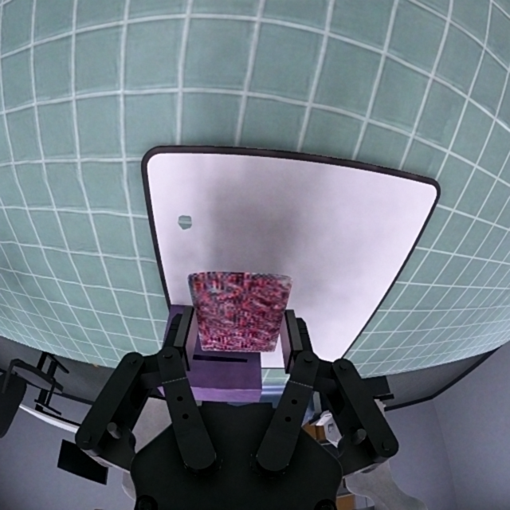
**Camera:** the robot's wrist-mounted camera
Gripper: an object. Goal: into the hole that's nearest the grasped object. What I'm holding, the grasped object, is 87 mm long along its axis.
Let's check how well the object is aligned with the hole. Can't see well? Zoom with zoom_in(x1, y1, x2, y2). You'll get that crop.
zoom_in(120, 210, 340, 430)
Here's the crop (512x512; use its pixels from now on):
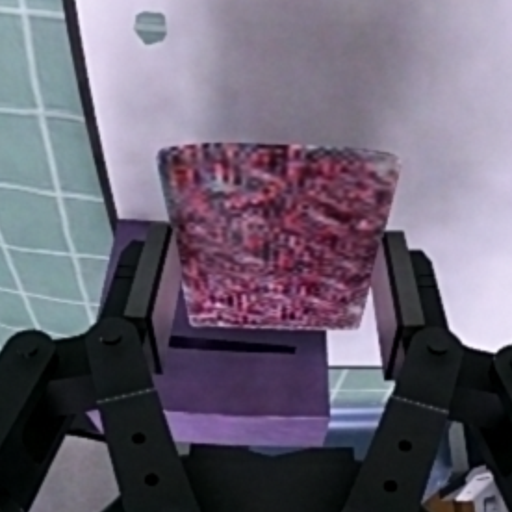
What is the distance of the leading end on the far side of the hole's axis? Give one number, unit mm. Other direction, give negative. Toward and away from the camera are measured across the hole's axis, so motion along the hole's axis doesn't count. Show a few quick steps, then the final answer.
Leading end at (274, 328), hole at (213, 344)
Gap along the axis ≈ 19.2 mm
Pushed straight in, it lands at (273, 352)
Its miss has a component of 9.8 px closer to the camera
Scale that way ≈ 2.41 px/mm
Offset = 9.8 / 2.41 = 4.1 mm
Final answer: -4.1
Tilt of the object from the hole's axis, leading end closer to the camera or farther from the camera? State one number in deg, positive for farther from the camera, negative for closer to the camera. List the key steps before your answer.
Leading end at (274, 328)
50 mm back along its center line: (276, 242)
If it were straight, that would be at (278, 242)
The difference has a component of 0.1 px farther from the camera
At about 2.97 px/mm, that's 0.1 / 2.97 = 0.0 mm
Its back end leans asin(0.0 / 50) = 0° that way
Final answer: 0
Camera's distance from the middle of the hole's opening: 22.6 cm
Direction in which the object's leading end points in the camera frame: [-0.06, 0.76, 0.65]
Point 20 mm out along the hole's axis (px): (209, 318)
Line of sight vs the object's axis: 28°
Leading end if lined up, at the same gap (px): (209, 319)
